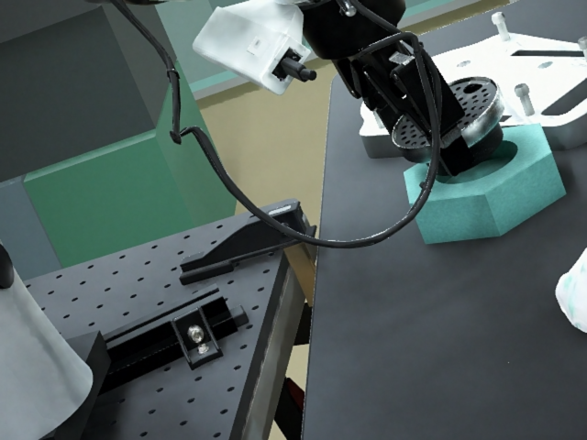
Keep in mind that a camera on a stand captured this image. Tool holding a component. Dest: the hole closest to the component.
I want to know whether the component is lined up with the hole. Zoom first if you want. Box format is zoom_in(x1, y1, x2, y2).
zoom_in(380, 50, 570, 240)
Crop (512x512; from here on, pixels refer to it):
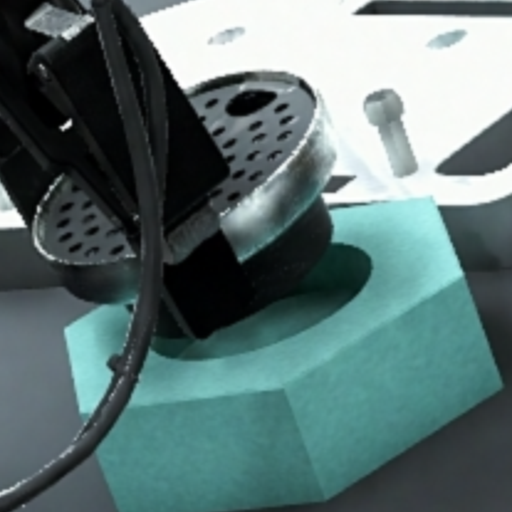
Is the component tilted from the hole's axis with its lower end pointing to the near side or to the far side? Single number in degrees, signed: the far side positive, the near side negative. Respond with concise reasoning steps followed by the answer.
Lower end at (234, 270)
10 mm back along its center line: (218, 242)
If it were straight, that would be at (222, 239)
The difference has a component of 0.9 px to the near side
At about 1.29 px/mm, that's 0.9 / 1.29 = 0.7 mm
Its tail end leans asin(0.7 / 10) = 4° that way, so its lower end points to the far side
So: 4
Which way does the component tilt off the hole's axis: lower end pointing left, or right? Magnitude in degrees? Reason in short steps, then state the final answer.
Lower end at (234, 270)
10 mm back along its center line: (218, 242)
If it were straight, that would be at (222, 239)
The difference has a component of 5.3 px left
At about 3.62 px/mm, that's 5.3 / 3.62 = 1.5 mm
Its tail end leans asin(1.5 / 10) = 9° that way, so its lower end points right
So: right, 9°
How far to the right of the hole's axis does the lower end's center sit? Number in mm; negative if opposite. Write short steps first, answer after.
Lower end at (234, 270), hole at (258, 300)
Gap along the axis ≈ 8.4 mm
Pushed straight in, it lands at (244, 296)
Its miss has a component of 12.0 px left
Scale that way ≈ 3.61 px/mm
Offset = 12.0 / 3.61 = 3.3 mm
So: -3.3
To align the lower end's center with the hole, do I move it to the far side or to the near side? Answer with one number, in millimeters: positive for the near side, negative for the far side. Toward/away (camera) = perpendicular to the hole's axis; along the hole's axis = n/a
6.8
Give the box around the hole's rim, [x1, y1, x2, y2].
[146, 243, 372, 360]
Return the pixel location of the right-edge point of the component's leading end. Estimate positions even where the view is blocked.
(333, 217)
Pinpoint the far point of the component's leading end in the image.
(216, 227)
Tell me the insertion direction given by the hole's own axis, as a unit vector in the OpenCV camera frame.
[0.36, 0.86, 0.37]
